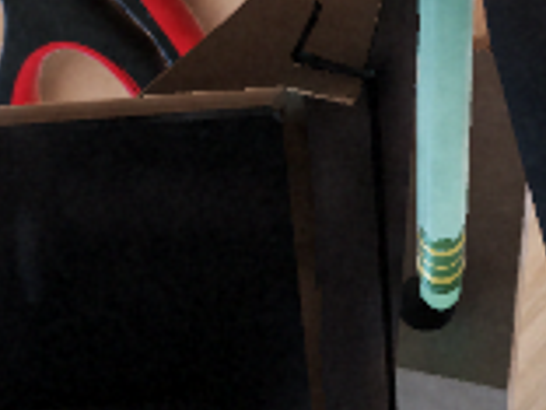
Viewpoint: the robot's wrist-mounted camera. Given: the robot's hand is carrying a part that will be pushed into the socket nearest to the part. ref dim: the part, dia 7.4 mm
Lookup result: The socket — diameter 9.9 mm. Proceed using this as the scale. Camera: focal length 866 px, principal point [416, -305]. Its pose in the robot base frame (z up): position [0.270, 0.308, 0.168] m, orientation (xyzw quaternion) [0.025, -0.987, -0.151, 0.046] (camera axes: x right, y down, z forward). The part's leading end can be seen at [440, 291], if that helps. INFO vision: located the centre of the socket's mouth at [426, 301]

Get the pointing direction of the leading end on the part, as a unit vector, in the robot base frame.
[-0.08, 0.99, -0.15]
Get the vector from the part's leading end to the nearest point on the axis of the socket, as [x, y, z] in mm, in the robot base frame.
[2.2, 0.1, -0.6]
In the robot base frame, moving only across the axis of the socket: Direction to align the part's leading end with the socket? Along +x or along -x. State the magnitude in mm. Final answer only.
2.2 mm +x
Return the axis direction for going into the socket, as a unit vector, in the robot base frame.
[-0.07, 1.00, 0.00]
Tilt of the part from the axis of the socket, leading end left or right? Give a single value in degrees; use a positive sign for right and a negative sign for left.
-0.3
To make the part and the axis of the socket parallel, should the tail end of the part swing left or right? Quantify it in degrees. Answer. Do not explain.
0.3° left
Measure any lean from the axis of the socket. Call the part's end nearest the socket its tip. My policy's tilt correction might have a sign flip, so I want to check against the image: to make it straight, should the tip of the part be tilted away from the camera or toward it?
The tip should be tilted toward the camera.
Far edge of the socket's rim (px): [426, 273]
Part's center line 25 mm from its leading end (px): [442, 193]
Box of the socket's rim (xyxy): [396, 273, 456, 331]
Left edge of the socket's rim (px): [396, 300]
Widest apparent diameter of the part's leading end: 42 px
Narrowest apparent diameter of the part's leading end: 39 px
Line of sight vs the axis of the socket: 37.5°
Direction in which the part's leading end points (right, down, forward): [0.00, 0.90, 0.44]
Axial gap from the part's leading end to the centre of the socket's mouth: 2.8 mm
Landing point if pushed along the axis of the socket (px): [440, 304]
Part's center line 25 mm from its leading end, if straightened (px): [441, 170]
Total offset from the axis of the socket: 2.3 mm
